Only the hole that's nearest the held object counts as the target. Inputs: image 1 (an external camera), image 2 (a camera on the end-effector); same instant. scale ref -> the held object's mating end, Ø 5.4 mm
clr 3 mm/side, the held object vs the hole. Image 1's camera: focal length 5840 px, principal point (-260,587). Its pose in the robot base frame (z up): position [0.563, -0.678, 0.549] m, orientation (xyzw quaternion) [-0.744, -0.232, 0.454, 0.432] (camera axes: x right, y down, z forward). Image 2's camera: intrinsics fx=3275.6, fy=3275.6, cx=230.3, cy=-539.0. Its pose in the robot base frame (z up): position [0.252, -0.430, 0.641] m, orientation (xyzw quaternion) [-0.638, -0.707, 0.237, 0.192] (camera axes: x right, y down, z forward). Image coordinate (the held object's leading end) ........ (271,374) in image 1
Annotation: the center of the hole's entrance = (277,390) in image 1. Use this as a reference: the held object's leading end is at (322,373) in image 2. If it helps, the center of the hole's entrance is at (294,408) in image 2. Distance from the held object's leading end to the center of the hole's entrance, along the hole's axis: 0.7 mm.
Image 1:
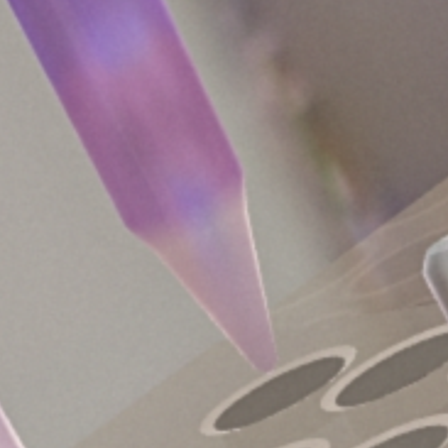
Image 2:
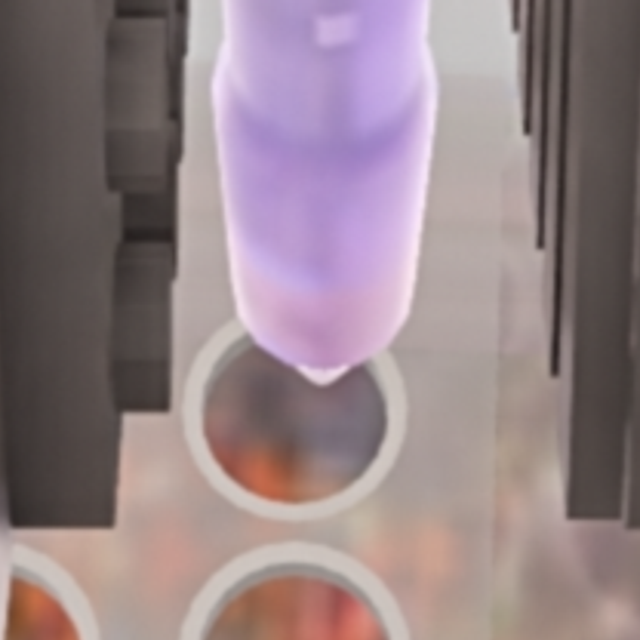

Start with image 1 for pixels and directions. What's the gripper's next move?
Shift the held object 2.6 mm to the near side. Then slide it straight in.
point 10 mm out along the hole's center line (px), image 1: (219,279)
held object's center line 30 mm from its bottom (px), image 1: (105,38)
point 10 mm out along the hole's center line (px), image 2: (292,350)
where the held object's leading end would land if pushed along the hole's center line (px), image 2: (322,377)
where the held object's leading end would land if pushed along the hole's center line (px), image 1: (276,382)
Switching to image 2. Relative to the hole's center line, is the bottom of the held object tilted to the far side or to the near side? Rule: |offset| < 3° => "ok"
ok
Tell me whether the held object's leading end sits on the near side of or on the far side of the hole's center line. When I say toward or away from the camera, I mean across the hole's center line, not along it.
far side
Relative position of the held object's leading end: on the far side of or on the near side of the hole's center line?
far side
